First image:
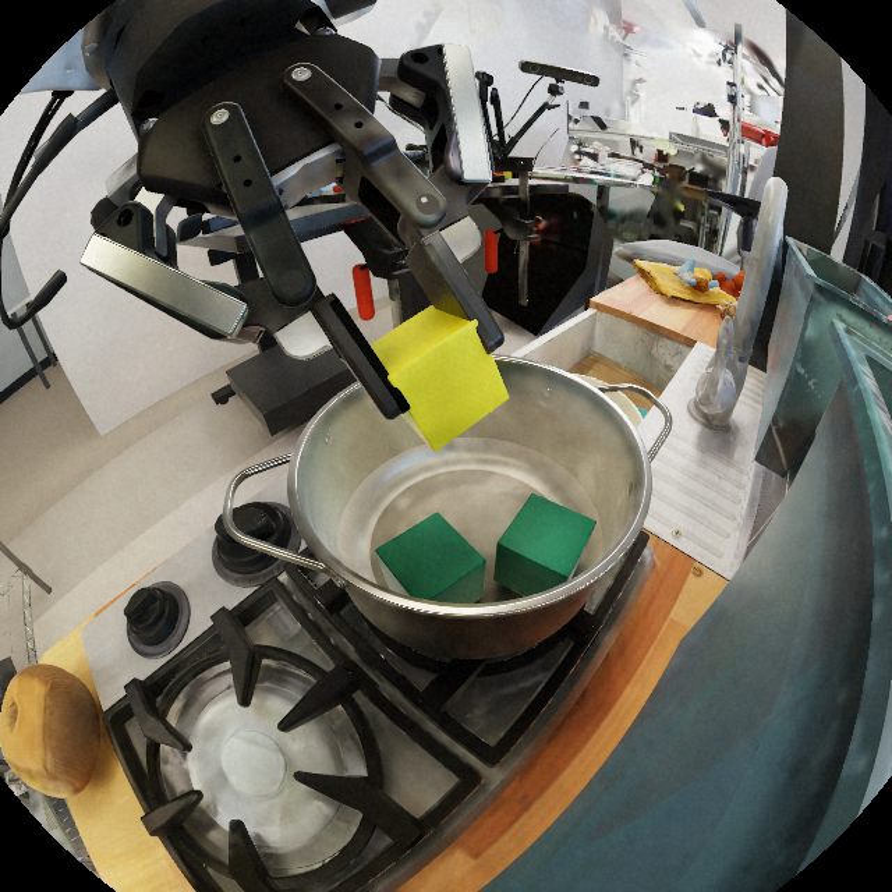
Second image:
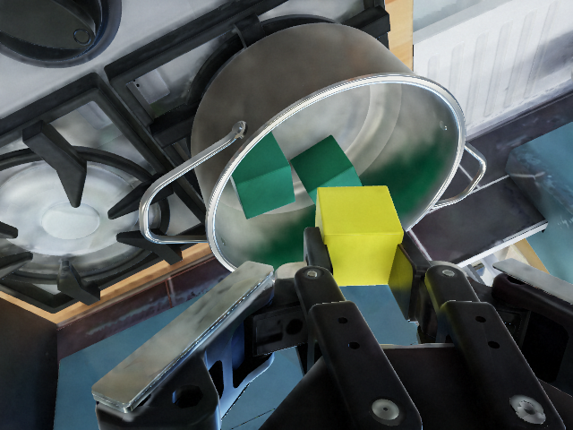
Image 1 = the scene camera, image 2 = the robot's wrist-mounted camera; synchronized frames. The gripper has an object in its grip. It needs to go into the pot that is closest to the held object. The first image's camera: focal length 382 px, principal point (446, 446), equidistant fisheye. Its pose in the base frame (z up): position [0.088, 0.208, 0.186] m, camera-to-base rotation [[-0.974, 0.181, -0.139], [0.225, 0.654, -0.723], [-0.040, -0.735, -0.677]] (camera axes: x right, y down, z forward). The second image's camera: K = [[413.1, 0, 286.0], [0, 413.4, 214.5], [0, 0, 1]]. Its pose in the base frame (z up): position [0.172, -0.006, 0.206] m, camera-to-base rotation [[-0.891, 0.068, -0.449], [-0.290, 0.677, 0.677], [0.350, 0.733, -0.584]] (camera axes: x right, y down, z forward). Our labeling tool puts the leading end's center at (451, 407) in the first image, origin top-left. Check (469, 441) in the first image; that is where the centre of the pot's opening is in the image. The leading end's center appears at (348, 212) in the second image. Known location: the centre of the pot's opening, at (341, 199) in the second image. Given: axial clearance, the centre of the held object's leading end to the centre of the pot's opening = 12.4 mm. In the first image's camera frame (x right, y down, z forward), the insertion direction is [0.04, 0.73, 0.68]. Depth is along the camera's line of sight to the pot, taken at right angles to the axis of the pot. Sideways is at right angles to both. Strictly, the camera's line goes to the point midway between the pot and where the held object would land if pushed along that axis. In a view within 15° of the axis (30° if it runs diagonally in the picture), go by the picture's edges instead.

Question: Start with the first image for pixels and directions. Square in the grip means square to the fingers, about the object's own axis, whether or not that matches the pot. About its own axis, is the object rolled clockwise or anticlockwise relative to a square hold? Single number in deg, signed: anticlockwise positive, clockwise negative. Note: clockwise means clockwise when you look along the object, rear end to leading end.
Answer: 1
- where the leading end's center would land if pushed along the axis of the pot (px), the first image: (453, 435)

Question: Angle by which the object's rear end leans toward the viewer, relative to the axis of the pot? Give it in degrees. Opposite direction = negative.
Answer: 1
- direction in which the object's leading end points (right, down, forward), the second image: [-0.03, -0.65, 0.76]
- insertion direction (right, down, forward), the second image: [-0.35, -0.73, 0.58]

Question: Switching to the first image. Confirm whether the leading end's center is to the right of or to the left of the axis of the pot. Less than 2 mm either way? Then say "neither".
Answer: left

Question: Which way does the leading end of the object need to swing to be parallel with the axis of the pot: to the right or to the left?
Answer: left

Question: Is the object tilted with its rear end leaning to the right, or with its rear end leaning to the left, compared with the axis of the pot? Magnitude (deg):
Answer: left, 21 degrees

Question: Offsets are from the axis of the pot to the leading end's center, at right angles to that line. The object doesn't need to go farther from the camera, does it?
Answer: No, it doesn't.

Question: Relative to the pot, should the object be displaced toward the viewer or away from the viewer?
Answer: Toward the viewer
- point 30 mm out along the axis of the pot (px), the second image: (371, 249)
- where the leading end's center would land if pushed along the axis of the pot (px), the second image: (336, 192)
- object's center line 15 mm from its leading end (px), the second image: (354, 236)
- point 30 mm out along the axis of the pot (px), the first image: (468, 367)
